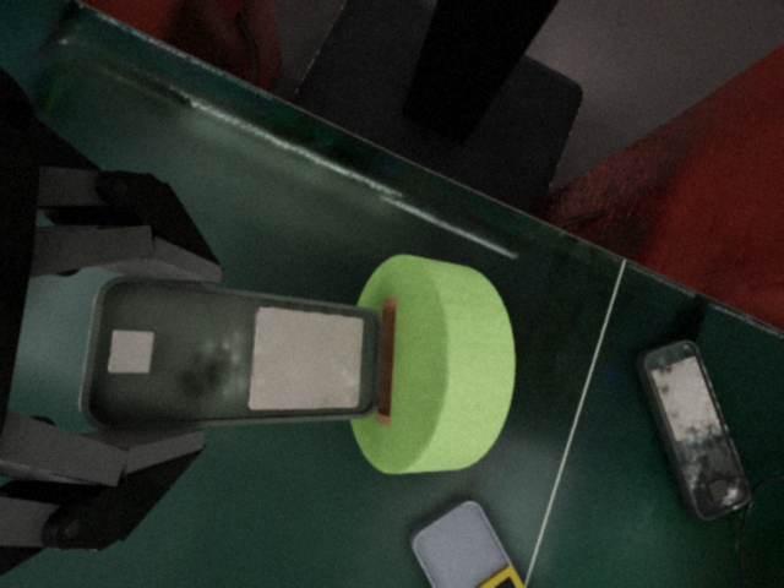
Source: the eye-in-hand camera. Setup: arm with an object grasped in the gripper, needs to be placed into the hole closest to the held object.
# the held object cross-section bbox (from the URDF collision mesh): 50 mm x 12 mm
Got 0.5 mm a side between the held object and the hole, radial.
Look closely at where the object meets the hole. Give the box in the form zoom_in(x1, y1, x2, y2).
zoom_in(0, 128, 460, 588)
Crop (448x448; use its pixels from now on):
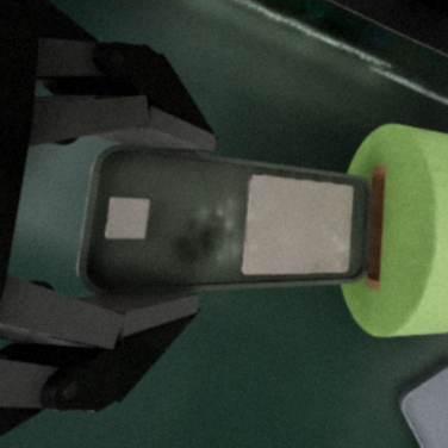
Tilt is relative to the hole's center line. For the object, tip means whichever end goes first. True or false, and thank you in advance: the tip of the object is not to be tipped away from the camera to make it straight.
True
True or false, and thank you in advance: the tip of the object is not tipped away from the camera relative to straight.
False
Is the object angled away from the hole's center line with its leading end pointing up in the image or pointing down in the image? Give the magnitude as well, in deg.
1° up
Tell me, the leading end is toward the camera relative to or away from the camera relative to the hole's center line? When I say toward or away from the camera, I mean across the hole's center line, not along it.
away
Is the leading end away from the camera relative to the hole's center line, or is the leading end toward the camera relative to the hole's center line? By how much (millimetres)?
5.0 mm away
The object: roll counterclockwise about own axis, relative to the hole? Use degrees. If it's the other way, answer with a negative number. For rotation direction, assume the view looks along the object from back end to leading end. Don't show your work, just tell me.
-1
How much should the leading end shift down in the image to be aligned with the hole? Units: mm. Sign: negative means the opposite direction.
-1.9
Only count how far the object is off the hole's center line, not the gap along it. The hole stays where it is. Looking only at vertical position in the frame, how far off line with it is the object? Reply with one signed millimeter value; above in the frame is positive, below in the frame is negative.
-1.9 mm
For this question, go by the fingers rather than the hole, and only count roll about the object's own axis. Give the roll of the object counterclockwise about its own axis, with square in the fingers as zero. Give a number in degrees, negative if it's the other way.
-1
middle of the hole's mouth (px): (375, 225)
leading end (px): (363, 228)
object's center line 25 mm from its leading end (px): (319, 226)
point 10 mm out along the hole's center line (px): (357, 224)
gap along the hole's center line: 3.9 mm
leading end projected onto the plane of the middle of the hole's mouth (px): (370, 229)
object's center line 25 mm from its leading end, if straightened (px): (315, 225)
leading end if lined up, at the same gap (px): (368, 225)
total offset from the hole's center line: 5.4 mm
